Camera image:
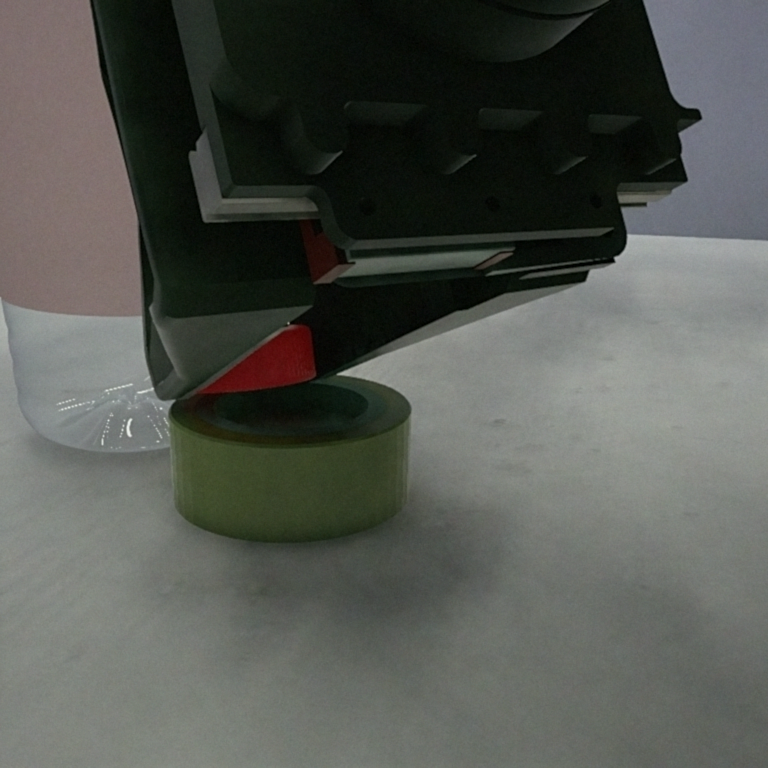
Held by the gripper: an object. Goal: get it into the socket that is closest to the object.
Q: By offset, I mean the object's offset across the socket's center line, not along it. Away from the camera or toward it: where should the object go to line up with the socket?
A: Toward it
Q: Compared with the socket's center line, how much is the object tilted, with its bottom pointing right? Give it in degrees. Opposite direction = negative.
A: 4.4
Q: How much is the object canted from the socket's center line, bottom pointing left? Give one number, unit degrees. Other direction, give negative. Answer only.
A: -4.4
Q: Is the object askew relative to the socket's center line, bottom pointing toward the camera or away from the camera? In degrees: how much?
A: toward, 9.6°
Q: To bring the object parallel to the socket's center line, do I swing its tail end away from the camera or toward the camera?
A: toward
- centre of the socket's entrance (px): (291, 403)
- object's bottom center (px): (246, 382)
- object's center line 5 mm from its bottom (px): (244, 360)
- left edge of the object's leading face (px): (175, 388)
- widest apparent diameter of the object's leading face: 141 px
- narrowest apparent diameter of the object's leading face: 15 px
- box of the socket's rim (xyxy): [213, 382, 368, 429]
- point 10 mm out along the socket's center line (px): (291, 360)
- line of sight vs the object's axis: 83.7°
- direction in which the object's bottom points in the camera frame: [0.08, 0.99, 0.13]
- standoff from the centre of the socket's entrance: 4.2 mm
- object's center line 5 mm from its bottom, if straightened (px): (245, 360)
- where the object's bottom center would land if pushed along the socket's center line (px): (246, 399)
